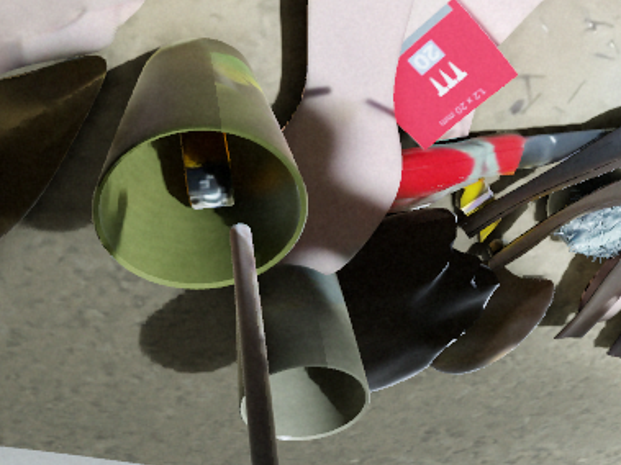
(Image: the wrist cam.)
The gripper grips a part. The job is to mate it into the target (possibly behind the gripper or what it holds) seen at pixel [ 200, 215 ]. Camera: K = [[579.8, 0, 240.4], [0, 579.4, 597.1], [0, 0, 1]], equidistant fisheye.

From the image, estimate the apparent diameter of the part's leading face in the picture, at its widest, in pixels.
21

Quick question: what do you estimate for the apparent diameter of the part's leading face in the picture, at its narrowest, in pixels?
15

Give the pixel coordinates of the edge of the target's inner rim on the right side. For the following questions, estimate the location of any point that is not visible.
(303, 211)

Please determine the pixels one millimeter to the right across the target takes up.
2.9

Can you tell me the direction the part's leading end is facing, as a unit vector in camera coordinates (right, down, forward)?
[-0.07, -0.96, 0.27]

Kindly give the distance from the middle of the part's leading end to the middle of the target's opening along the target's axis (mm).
28.6

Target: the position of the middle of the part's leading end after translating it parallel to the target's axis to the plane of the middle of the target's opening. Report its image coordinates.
(234, 180)

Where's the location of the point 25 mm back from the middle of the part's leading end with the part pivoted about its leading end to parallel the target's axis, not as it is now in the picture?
(245, 283)

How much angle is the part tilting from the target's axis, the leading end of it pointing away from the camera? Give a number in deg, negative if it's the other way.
-1

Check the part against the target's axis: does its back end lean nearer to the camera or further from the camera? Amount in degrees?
1° further

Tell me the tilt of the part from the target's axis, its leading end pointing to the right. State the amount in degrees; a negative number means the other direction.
0

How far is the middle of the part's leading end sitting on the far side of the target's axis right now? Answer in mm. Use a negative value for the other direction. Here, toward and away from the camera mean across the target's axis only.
-14.1

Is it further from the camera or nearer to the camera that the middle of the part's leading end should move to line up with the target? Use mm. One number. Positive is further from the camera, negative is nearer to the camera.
14.1
